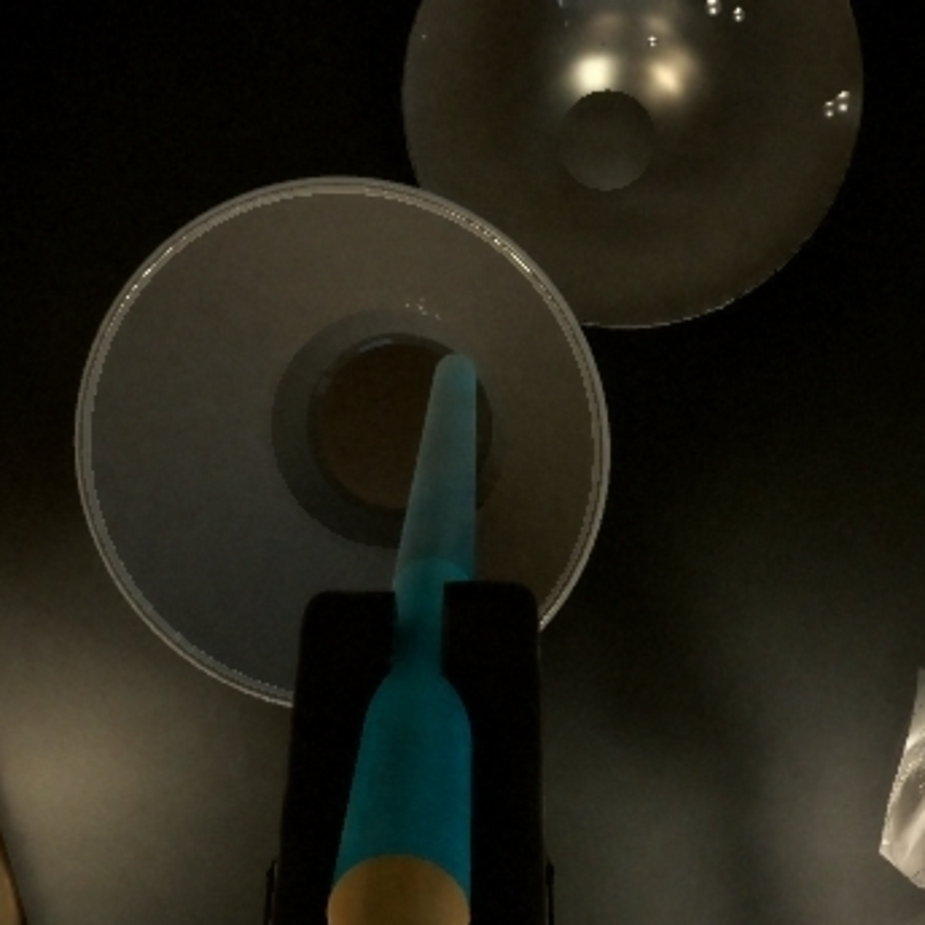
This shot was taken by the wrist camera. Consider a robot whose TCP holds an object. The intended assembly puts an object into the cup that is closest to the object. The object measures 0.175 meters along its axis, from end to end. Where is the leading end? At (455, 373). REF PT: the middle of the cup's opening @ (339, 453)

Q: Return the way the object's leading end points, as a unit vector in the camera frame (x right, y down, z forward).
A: [0.03, -0.30, 0.95]
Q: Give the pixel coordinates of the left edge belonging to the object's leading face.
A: (435, 373)
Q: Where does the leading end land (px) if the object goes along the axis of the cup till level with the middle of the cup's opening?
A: (456, 373)
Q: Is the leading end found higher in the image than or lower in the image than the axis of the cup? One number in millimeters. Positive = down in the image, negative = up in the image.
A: -14.5
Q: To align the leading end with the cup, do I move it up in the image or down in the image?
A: down
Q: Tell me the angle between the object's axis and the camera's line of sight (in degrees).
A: 10°
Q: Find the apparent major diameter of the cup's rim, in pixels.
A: 517 px
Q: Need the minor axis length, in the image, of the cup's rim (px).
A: 503 px
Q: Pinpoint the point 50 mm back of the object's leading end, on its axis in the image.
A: (449, 436)
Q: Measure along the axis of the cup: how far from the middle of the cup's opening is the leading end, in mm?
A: Hard to tell when looking along the axis: about 0 to 11 mm. A look from the side would settle it.
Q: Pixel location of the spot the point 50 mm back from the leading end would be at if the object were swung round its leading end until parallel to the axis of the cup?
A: (449, 369)
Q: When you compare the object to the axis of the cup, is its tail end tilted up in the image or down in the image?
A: down
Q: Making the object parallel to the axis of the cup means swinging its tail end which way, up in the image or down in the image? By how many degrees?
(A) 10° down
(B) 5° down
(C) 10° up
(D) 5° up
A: C
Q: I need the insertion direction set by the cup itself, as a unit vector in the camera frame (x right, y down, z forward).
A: [0.03, -0.13, 0.99]
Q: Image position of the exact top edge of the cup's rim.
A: (337, 188)
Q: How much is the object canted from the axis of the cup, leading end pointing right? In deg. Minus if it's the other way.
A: 0
